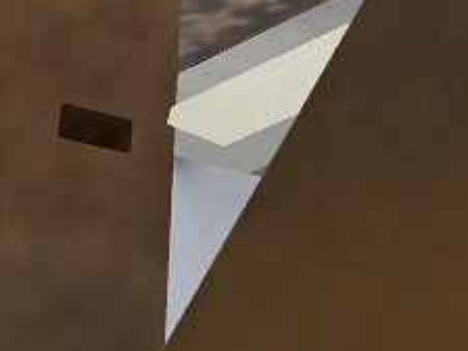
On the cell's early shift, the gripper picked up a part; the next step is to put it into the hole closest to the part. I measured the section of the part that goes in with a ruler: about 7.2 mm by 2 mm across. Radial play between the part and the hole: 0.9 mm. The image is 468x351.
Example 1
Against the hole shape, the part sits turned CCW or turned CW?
CW

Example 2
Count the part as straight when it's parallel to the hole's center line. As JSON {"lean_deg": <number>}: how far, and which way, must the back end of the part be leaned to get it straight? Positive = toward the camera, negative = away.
{"lean_deg": -9}

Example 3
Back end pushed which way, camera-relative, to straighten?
Away from the camera.

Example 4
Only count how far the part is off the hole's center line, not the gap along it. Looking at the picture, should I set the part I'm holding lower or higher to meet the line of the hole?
higher

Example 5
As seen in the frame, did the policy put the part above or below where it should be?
Below

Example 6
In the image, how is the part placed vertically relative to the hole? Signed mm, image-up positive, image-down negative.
-4.3 mm
